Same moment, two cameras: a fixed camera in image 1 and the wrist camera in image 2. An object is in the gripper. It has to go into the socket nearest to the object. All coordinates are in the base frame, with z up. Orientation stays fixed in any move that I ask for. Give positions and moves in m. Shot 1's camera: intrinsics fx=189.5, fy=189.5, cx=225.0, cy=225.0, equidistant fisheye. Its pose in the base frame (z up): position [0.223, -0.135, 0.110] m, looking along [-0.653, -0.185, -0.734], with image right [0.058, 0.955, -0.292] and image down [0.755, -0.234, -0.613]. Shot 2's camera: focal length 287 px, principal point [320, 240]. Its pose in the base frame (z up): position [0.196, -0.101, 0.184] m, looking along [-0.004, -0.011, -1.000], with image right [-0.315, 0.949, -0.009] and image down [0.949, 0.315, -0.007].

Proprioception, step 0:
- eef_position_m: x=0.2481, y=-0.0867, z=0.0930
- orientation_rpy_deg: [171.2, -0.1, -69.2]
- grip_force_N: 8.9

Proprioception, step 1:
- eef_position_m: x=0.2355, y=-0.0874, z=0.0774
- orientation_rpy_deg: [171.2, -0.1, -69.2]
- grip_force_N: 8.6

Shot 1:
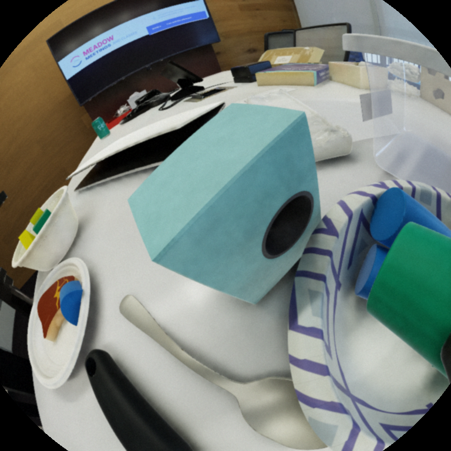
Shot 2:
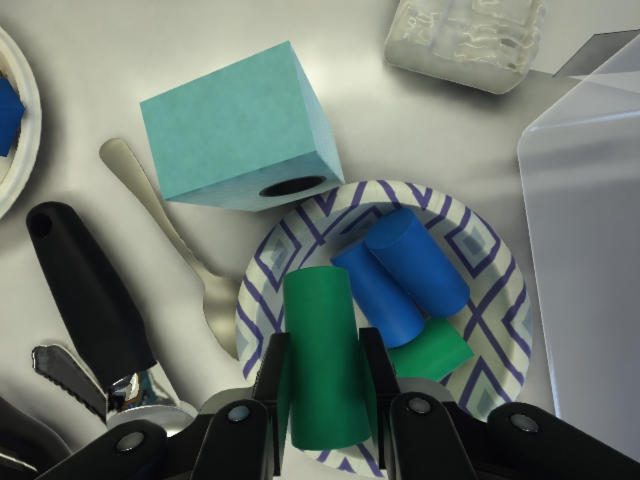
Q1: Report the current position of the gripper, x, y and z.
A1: x=0.2355, y=-0.0874, z=0.0774
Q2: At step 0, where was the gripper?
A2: x=0.2481, y=-0.0867, z=0.0930
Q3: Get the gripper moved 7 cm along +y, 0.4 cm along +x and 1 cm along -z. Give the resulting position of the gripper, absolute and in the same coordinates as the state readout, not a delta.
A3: x=0.2395, y=-0.0174, z=0.0674
